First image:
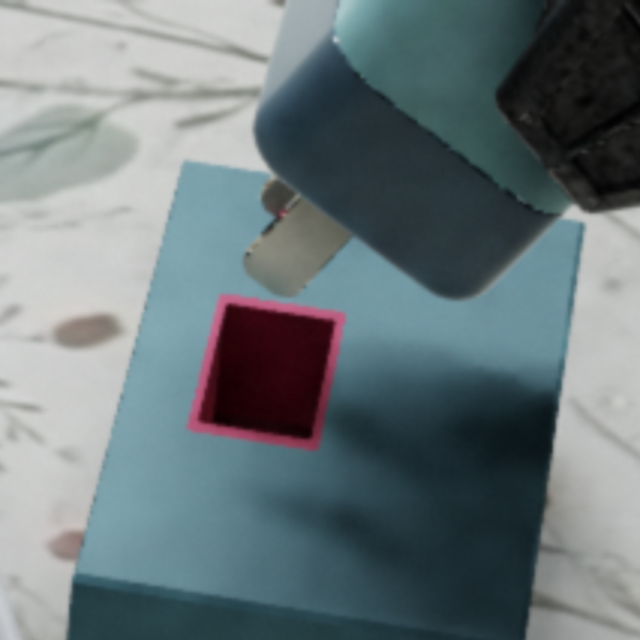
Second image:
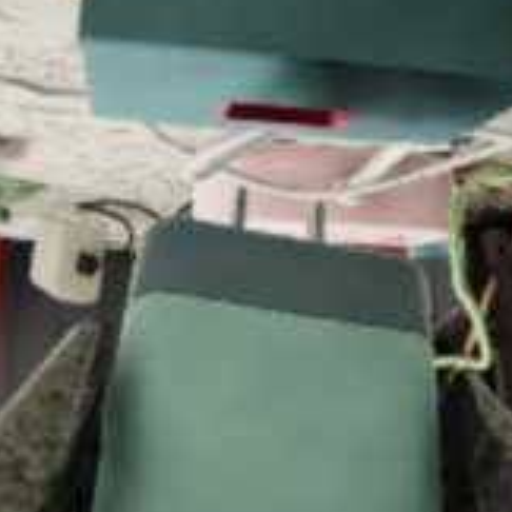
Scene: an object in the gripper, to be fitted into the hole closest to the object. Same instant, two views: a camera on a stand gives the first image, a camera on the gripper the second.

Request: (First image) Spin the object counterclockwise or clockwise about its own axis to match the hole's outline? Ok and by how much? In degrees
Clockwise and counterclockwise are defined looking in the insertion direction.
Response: counterclockwise, 2°
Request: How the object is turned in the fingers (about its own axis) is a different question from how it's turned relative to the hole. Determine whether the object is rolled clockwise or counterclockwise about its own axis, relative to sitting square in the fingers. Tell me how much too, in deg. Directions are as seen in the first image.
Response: clockwise, 3°
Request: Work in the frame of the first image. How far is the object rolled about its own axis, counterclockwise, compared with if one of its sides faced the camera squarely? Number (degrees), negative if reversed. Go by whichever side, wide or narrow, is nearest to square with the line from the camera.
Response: 14
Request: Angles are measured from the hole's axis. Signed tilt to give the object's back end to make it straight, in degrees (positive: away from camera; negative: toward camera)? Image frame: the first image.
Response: -5°
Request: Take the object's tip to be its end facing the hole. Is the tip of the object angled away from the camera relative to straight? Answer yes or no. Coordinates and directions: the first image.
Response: no
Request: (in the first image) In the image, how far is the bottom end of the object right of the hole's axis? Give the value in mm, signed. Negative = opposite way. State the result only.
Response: -1.1
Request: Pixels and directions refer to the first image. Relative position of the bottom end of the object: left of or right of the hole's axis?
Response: left
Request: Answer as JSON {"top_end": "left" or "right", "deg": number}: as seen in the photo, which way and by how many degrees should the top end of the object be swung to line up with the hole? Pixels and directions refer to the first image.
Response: {"top_end": "left", "deg": 32}
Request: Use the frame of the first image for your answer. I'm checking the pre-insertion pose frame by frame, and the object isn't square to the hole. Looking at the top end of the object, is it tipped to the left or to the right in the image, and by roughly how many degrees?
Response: To the right, about 32°
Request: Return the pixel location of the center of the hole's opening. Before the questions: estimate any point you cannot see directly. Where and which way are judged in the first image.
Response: (267, 370)
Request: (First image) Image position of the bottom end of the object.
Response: (270, 250)
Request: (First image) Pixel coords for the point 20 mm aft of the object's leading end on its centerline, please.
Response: (402, 108)
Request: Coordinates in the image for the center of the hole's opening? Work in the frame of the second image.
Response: (283, 115)
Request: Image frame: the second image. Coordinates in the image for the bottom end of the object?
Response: (277, 201)
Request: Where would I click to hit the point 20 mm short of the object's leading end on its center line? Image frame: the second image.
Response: (272, 305)
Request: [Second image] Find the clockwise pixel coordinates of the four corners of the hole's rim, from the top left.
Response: (231, 102), (347, 112), (330, 127), (223, 118)
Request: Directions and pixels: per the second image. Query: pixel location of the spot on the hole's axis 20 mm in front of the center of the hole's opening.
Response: (279, 236)
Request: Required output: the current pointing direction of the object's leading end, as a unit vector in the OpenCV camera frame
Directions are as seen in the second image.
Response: [0.06, -0.68, 0.73]
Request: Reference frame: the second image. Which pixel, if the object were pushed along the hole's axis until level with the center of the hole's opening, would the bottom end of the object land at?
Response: (281, 117)
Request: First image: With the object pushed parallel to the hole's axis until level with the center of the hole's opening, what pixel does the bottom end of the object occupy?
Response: (256, 367)
